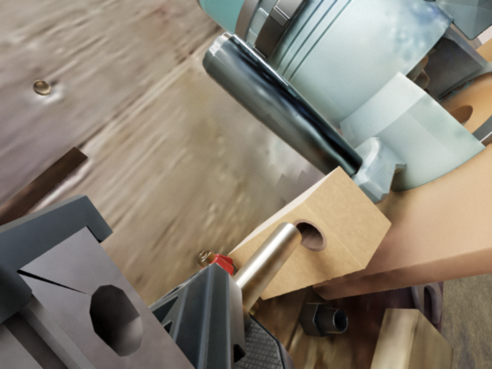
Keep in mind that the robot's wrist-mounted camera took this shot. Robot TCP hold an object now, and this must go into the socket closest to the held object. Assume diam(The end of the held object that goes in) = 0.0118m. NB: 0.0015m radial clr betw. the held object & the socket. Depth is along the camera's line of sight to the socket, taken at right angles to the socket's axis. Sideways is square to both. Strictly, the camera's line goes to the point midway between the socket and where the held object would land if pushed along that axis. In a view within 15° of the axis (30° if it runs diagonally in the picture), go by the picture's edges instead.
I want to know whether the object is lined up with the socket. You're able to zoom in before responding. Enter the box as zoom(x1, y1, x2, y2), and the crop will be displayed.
zoom(220, 160, 360, 300)
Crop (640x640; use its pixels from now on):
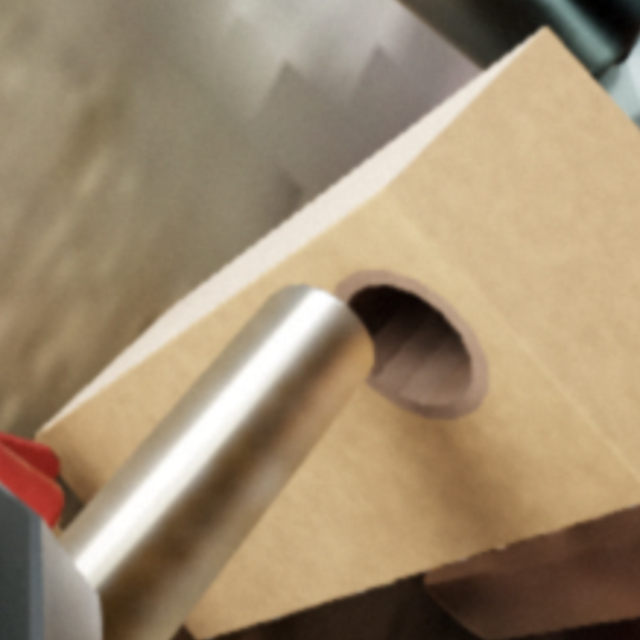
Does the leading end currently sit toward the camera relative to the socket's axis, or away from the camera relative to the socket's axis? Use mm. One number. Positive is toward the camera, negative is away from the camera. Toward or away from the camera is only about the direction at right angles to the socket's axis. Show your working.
Leading end at [321, 331], socket at [406, 345]
Gap along the axis ≈ 10.1 mm
Pushed straight in, it lands at [375, 274]
Its miss has a component of 32.0 px toward the camera
Scale that way ≈ 6.33 px/mm
Offset = 32.0 / 6.33 = 5.1 mm
Final answer: 5.1
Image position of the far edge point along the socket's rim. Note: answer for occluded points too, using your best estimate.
[375, 378]
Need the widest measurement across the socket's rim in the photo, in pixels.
152 px
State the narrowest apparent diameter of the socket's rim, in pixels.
93 px
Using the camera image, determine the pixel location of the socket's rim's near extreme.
[440, 310]
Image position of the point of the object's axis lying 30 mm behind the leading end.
[143, 550]
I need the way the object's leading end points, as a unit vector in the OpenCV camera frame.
[0.59, -0.50, 0.63]
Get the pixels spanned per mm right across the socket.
10.0
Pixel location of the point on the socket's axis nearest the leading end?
[355, 405]
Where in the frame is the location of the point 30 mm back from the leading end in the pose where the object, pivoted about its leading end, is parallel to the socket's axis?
[127, 538]
